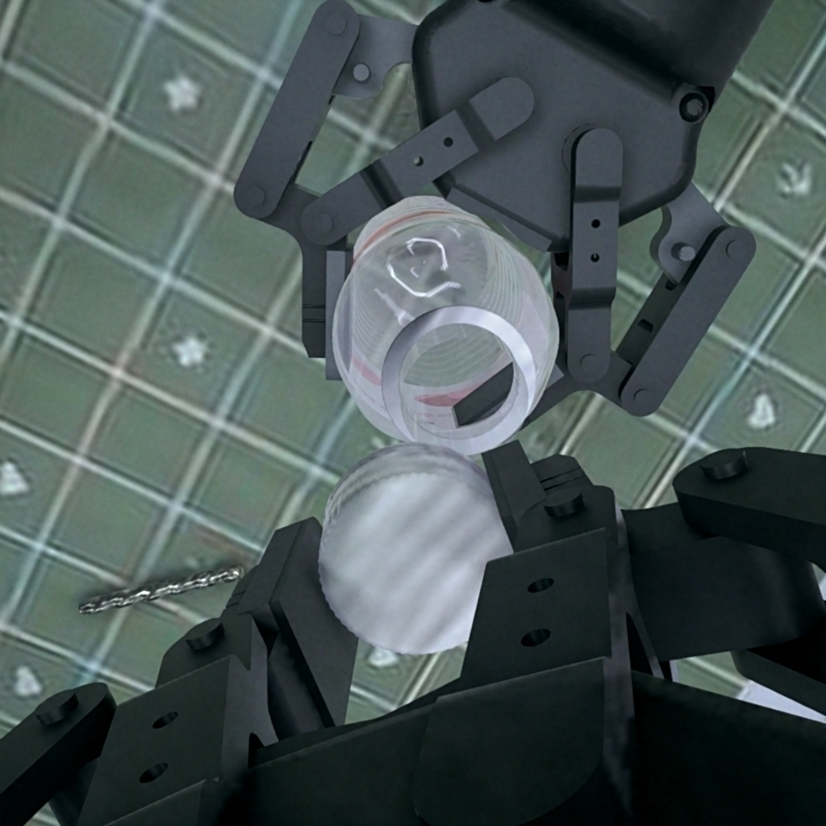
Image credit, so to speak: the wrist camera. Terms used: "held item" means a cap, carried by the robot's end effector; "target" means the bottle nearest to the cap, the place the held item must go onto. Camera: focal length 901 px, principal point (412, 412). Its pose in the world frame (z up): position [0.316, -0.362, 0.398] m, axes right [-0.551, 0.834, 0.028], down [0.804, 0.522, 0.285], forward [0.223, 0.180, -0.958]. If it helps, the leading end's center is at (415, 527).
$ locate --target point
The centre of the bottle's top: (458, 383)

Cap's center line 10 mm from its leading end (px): (416, 552)
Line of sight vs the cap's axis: 24 degrees
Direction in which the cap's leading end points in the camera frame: [-0.03, -0.28, 0.96]
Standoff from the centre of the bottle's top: 44 mm
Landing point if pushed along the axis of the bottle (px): (409, 446)
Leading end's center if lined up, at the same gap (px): (478, 448)
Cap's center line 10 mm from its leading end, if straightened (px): (416, 552)
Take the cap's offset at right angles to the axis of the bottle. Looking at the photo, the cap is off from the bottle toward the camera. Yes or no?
No
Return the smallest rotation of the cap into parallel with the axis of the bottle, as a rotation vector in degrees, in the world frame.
[0, 0, 0]
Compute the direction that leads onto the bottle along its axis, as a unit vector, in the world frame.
[0.00, 0.00, -1.00]
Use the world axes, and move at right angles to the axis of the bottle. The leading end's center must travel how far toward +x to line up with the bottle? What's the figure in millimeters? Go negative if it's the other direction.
-18
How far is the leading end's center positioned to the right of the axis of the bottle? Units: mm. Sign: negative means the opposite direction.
-13
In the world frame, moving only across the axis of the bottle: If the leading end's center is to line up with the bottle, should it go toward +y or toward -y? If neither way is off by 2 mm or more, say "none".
none
